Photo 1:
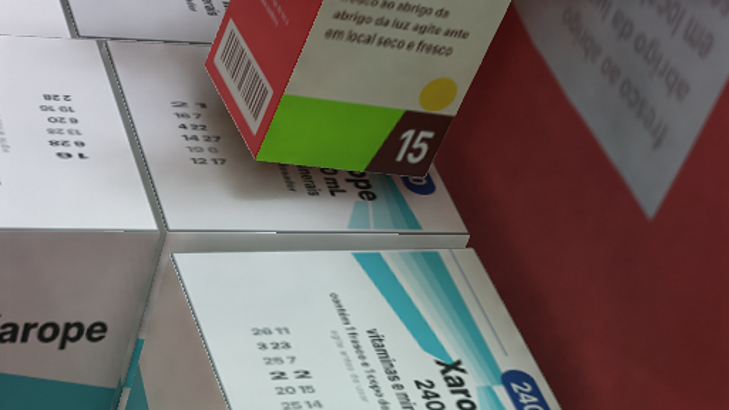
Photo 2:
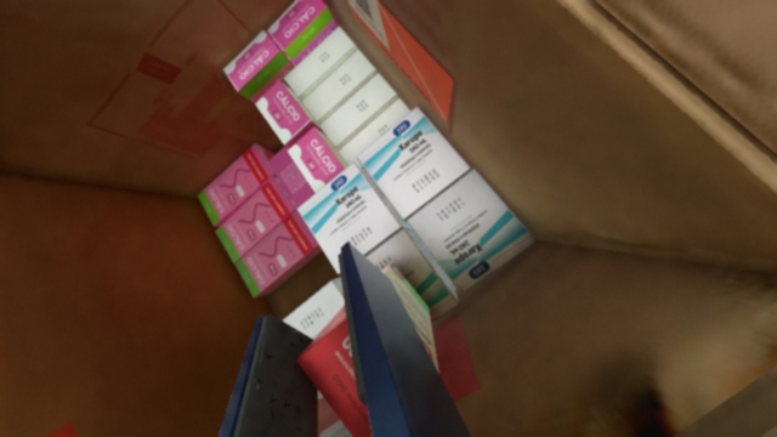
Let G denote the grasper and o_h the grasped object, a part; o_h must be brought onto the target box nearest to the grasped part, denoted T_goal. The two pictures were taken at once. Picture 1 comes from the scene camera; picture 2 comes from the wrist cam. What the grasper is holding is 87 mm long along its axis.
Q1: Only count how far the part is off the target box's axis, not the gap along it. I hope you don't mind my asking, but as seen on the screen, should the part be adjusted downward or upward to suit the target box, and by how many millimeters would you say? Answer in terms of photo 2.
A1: Upward, 5 mm
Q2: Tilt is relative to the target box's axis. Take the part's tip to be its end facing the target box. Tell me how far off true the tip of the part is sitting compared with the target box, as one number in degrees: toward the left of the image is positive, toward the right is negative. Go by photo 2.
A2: 7°
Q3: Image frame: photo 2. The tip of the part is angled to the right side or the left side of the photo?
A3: It is angled to the left side.
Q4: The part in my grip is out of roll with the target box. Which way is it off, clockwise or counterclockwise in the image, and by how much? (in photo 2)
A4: Counterclockwise, by 3°.
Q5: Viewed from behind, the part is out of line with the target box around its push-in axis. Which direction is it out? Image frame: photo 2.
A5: Counterclockwise
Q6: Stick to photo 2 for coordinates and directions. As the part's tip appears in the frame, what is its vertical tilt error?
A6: Tip tilted up
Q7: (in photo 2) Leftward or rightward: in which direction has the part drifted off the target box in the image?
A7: Leftward
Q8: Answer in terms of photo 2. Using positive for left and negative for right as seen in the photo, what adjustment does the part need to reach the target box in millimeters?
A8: -1 mm
